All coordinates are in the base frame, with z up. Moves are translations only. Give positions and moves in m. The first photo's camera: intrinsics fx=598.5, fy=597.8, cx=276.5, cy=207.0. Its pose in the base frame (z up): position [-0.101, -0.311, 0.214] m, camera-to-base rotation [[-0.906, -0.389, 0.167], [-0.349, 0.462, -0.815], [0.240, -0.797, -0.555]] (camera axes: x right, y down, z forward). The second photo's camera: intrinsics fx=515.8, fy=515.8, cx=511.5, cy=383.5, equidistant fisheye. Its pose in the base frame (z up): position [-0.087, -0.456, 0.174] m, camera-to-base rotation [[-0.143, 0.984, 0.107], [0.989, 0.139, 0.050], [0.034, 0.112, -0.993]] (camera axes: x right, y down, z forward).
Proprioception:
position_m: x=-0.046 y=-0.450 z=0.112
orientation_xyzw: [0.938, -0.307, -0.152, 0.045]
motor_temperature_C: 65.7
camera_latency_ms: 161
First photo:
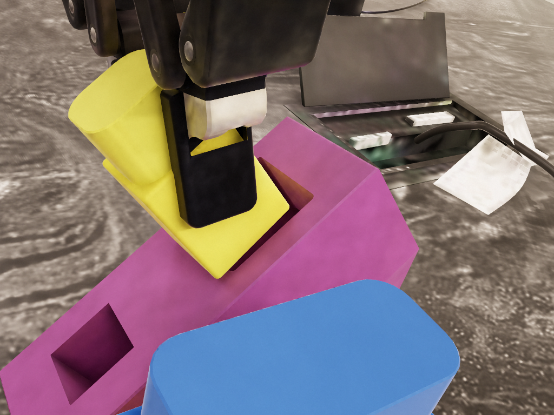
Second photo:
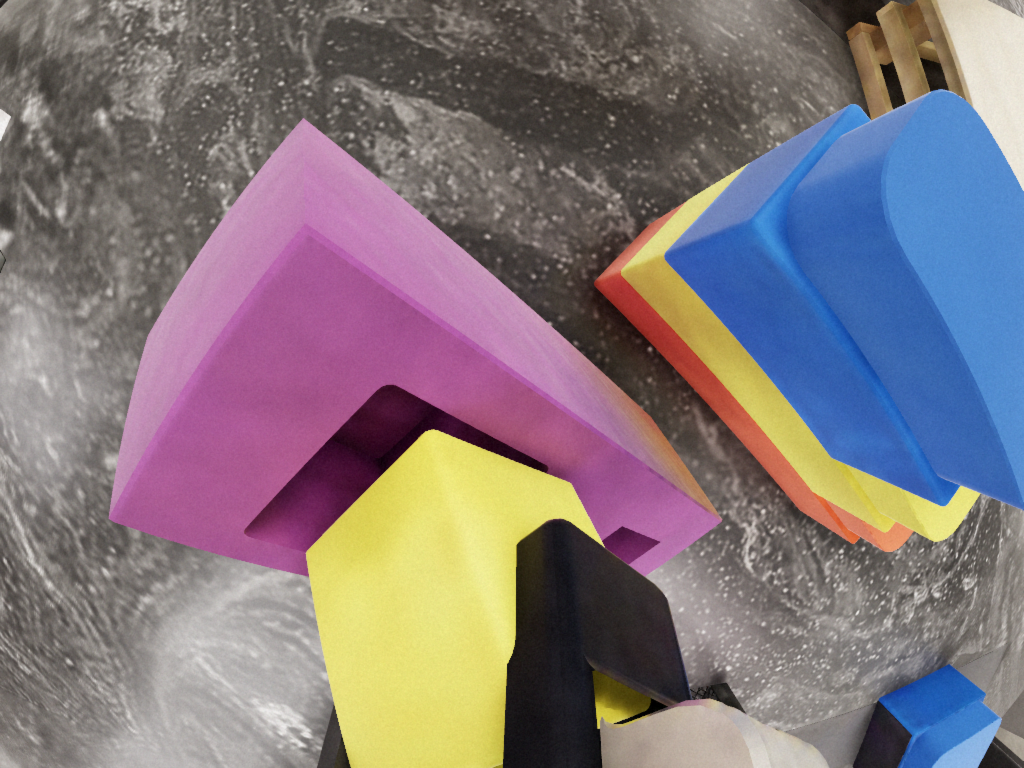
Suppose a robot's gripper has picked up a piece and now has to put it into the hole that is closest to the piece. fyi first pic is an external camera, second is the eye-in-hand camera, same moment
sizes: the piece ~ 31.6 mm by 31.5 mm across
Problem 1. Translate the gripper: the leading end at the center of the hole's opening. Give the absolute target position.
x=-0.049 y=-0.456 z=0.115
